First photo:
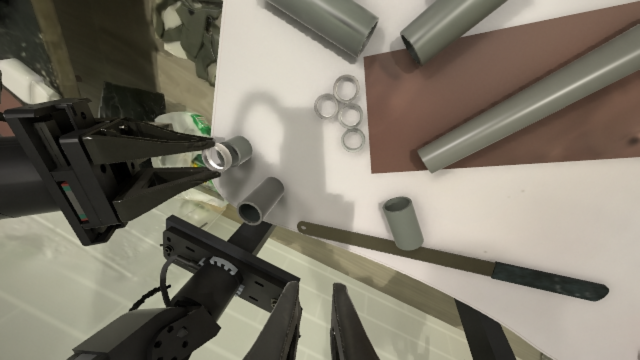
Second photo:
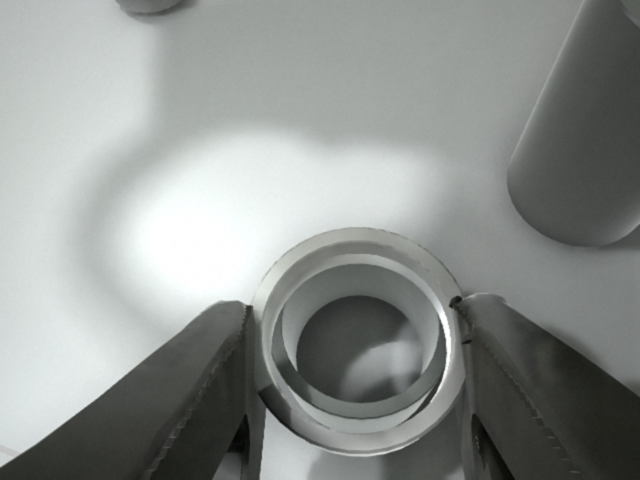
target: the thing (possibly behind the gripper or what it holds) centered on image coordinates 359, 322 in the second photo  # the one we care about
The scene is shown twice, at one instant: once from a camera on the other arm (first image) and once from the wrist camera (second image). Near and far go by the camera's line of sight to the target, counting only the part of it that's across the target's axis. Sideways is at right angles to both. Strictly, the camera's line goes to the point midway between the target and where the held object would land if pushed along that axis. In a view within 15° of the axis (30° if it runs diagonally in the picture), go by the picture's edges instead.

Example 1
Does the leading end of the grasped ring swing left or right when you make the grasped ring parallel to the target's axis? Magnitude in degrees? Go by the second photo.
1° left
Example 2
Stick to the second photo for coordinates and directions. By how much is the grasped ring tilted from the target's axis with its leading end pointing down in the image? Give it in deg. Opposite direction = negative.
-1
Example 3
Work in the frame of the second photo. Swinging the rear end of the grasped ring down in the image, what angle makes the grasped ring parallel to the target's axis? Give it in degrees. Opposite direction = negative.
-1
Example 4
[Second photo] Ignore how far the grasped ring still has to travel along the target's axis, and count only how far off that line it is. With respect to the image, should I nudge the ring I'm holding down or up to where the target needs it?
up
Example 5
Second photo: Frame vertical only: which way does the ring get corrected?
Toward the top
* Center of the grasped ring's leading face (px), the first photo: (219, 156)
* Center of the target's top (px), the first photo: (228, 155)
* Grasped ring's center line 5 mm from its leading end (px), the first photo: (216, 158)
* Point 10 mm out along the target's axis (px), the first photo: (221, 158)
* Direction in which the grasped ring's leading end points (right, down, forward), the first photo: [0.27, -0.43, 0.86]
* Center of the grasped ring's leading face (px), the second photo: (358, 346)
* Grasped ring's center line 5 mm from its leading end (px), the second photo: (357, 337)
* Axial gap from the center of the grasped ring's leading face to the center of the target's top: 6.2 mm
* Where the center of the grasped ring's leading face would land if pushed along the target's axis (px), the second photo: (358, 356)
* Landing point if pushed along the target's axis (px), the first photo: (223, 154)
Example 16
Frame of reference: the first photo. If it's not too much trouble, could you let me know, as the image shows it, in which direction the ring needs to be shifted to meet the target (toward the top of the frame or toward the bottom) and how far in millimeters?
Toward the bottom of the frame, 2.7 mm
